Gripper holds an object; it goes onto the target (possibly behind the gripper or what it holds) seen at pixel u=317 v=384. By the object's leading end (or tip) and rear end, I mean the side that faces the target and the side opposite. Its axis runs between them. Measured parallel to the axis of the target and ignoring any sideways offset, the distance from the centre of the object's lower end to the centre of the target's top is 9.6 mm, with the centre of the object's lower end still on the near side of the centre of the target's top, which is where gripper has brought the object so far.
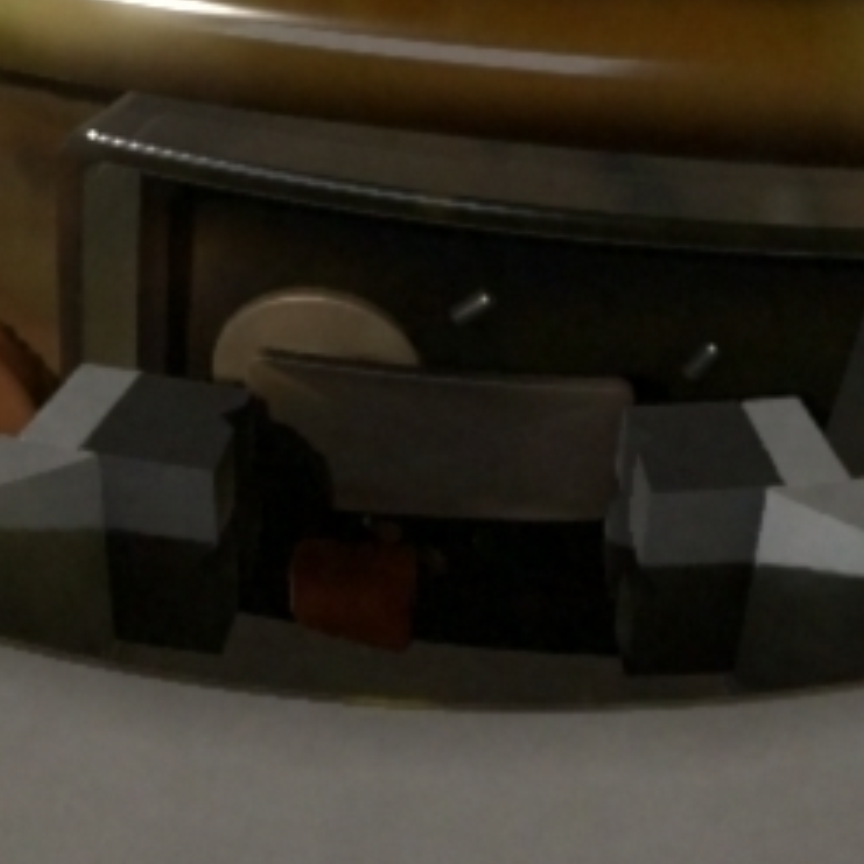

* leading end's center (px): [438, 434]
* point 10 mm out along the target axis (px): [299, 450]
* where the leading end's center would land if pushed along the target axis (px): [444, 370]
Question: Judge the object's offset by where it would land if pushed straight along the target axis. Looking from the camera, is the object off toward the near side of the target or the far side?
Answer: Near side
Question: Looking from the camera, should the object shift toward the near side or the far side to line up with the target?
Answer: Far side
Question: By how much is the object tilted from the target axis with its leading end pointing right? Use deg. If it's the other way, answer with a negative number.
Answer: -1.3
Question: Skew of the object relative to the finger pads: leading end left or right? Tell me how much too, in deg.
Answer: Hard to tell from this view: somewhere between 18.0 deg left and 15.0 deg right. I'd look again from closer, or from another side.
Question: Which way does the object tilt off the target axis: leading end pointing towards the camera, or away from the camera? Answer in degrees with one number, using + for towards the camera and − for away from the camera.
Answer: -1.0
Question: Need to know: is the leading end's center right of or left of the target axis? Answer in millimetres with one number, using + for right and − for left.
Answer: 11.1
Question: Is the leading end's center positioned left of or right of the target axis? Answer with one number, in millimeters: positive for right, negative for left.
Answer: 11.1
